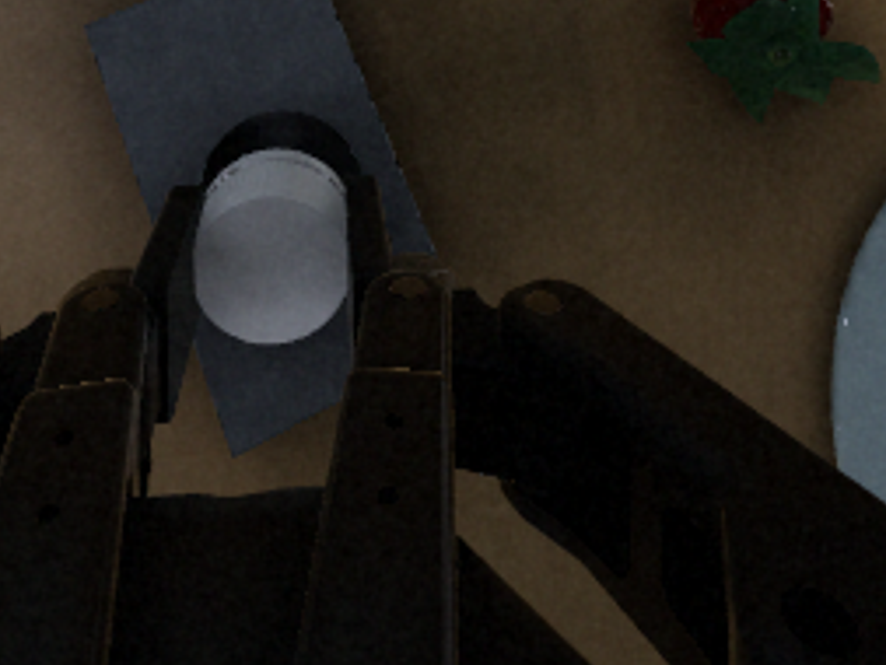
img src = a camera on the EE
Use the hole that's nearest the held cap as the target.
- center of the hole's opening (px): [281, 199]
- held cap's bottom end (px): [276, 221]
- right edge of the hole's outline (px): [365, 197]
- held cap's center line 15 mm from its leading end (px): [271, 265]
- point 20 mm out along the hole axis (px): [281, 214]
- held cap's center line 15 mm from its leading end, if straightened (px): [276, 235]
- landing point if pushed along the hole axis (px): [277, 216]

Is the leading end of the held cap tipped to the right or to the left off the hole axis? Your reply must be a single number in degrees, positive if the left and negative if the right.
-3

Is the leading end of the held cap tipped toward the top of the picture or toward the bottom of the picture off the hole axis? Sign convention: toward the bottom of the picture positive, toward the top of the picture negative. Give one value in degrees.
-21

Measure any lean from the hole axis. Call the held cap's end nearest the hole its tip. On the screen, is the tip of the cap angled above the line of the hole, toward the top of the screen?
Yes

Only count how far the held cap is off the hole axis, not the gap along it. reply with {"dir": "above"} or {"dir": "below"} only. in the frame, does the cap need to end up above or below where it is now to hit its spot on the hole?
{"dir": "above"}

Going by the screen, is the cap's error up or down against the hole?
The error is down on the screen.
